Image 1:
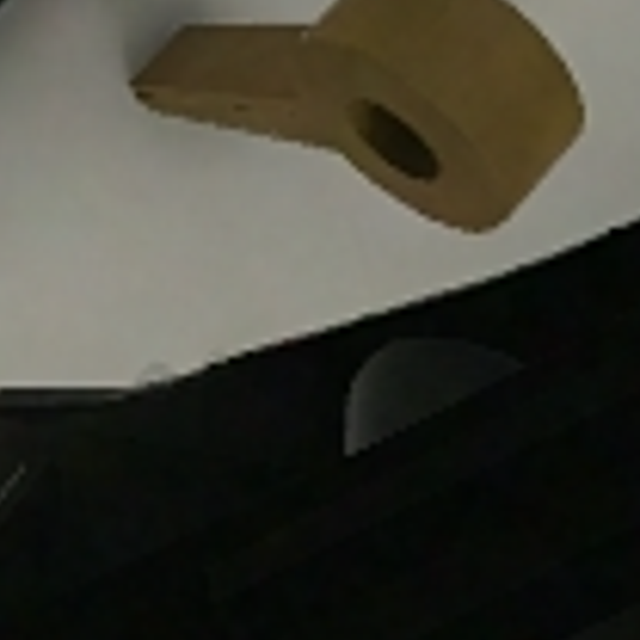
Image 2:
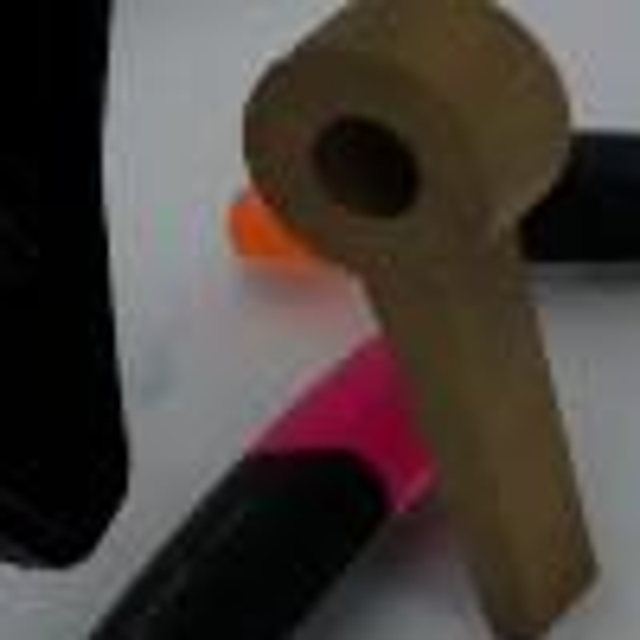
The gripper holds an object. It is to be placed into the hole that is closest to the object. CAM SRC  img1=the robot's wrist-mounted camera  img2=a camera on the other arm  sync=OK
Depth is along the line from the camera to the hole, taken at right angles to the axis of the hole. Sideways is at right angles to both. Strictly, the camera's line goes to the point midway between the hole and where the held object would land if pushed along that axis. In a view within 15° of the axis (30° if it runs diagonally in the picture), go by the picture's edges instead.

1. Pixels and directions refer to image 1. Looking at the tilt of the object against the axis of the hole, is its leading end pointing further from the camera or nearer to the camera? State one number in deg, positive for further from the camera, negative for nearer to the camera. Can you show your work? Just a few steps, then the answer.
If it were straight, the object would be seen about 80° from end-on
It's seen about 73° from end-on
Its tail end leans 80 - 73 = 7° nearer to the camera, so its leading end points further from the camera
=> +7

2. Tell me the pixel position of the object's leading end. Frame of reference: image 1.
(230, 352)

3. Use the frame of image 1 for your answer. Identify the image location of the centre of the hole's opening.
(392, 140)

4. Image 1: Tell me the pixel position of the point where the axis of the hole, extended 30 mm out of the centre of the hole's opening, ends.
(237, 314)

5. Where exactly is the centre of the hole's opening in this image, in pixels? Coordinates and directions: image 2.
(365, 168)

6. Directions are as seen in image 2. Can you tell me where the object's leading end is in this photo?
(181, 319)

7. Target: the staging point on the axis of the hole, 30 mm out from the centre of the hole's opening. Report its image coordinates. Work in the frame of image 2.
(203, 315)

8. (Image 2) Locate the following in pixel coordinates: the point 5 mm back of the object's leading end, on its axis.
(148, 343)

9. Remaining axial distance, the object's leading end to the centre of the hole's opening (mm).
34.5 mm

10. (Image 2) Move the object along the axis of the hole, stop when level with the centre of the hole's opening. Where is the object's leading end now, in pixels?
(368, 149)

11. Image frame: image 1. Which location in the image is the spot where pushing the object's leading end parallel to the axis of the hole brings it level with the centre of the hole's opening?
(410, 149)

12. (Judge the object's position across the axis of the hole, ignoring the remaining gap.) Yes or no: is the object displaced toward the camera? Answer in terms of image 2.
Yes

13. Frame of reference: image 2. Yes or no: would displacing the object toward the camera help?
No
